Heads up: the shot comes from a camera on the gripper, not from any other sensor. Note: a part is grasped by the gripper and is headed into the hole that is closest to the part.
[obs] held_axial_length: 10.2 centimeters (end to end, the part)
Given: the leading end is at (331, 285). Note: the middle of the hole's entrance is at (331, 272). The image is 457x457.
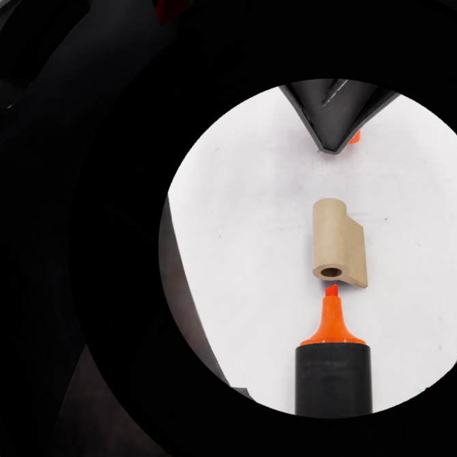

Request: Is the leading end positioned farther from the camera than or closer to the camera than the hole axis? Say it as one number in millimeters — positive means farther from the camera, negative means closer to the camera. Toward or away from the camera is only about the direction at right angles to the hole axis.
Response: -6
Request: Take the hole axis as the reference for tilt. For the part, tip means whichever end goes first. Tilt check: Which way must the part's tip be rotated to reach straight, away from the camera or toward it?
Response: The tip must be rotated 6° toward the camera.
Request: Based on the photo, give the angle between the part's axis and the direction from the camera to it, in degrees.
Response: 59
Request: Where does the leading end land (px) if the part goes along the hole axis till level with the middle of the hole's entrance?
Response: (331, 265)
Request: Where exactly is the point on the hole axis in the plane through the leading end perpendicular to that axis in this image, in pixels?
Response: (331, 291)
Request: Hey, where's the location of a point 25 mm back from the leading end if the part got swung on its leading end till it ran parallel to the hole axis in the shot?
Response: (333, 345)
